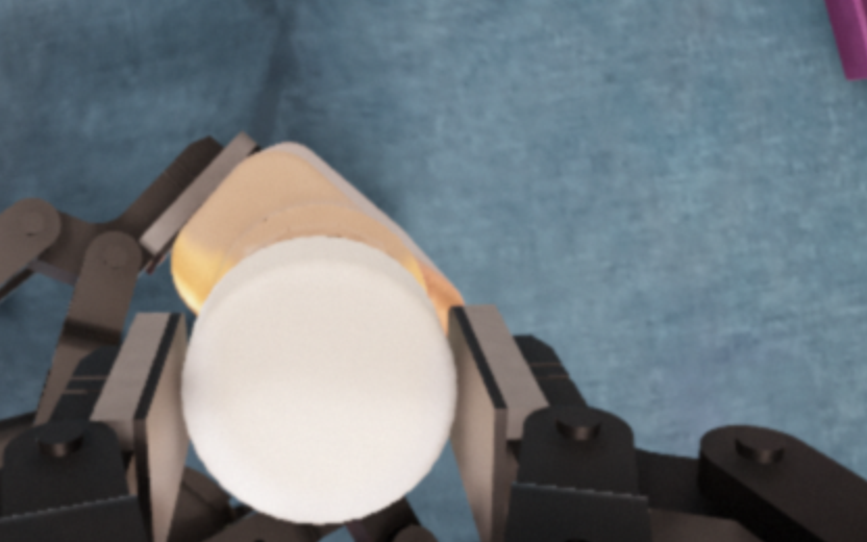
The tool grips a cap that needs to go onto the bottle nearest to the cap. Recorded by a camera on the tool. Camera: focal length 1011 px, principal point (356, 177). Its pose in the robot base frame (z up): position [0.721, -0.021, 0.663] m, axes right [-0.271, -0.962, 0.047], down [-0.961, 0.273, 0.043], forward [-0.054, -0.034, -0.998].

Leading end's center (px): (319, 359)
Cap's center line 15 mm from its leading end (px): (320, 398)
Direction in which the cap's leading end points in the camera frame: [-0.05, -0.19, 0.98]
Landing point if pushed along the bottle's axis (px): (318, 335)

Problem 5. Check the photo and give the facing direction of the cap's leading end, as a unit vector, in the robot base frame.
[0.14, -0.04, -0.99]

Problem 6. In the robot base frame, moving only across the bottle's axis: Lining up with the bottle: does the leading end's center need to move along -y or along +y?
-y

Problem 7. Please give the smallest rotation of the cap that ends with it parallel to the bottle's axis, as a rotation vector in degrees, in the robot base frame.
[2, 8, 0]

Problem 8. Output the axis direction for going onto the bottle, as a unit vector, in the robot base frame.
[0.00, 0.00, -1.00]

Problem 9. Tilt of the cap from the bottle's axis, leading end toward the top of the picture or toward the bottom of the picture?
Up

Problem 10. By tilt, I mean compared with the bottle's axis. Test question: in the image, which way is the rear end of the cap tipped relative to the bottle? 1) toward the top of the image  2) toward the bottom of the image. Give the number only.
2

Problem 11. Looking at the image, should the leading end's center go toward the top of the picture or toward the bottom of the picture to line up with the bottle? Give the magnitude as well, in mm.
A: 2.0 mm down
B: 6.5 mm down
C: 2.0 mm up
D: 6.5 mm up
C

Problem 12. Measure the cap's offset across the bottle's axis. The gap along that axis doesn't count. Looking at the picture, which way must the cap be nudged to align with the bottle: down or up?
Up

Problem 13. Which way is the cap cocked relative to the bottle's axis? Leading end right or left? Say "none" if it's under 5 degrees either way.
none
